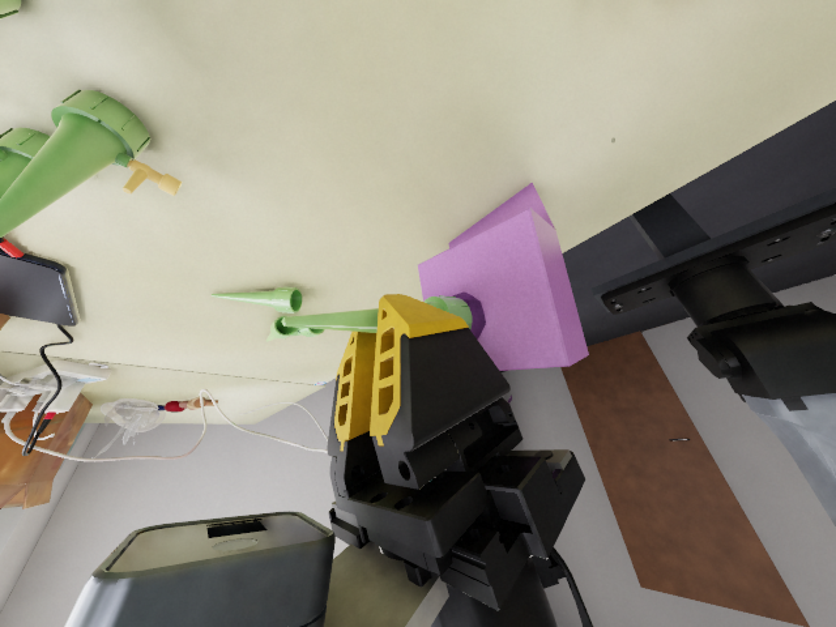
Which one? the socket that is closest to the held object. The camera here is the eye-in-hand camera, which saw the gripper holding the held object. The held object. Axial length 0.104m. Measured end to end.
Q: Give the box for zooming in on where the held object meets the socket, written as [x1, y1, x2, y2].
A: [290, 170, 570, 450]
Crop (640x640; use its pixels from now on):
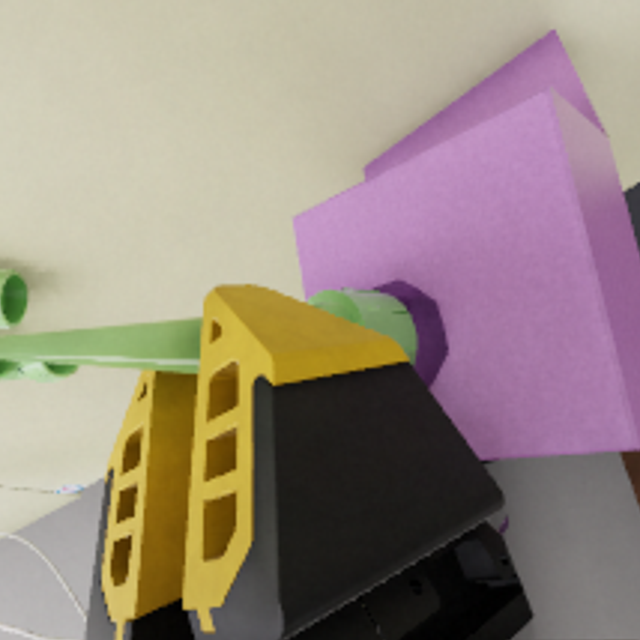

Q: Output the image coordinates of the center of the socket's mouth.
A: [392, 341]

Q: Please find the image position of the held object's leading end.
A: [376, 343]

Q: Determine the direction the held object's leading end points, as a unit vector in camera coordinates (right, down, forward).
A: [0.77, 0.01, 0.64]

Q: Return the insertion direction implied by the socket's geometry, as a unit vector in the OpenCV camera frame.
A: [0.70, 0.01, 0.72]

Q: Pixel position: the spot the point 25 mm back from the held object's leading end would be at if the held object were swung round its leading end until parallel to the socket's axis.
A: [320, 344]

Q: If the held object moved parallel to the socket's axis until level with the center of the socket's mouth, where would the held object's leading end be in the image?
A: [384, 343]

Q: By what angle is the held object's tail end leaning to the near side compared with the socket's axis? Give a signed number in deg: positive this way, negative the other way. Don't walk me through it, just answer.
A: -5.9

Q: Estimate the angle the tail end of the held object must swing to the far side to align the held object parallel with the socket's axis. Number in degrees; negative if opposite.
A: -5.9

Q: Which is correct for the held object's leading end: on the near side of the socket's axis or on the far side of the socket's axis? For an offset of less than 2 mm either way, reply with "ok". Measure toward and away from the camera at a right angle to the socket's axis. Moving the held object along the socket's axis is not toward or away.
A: far side

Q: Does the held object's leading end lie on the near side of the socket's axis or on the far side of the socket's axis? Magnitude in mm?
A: far side, 2.8 mm
